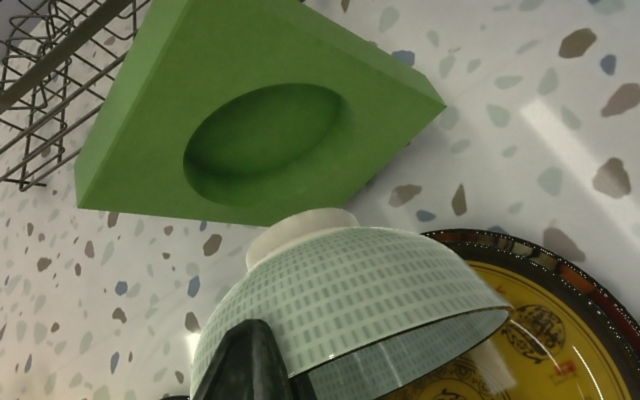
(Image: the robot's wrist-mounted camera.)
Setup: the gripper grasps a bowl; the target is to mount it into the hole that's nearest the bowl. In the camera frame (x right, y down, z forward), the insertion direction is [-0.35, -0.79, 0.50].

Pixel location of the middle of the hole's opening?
[274, 153]

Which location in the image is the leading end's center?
[302, 242]

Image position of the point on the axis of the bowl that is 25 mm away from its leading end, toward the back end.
[324, 297]

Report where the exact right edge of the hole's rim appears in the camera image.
[356, 122]

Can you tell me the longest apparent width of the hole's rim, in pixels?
180

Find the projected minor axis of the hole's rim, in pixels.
113

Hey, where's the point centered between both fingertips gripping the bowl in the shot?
[236, 349]

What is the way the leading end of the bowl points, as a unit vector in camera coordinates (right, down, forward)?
[-0.35, -0.78, 0.51]

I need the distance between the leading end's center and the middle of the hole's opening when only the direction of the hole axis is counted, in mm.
46.2

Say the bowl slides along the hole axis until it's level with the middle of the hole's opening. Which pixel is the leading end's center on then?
[269, 158]

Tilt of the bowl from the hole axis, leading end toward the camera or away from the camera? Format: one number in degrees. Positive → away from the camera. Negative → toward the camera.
0.9
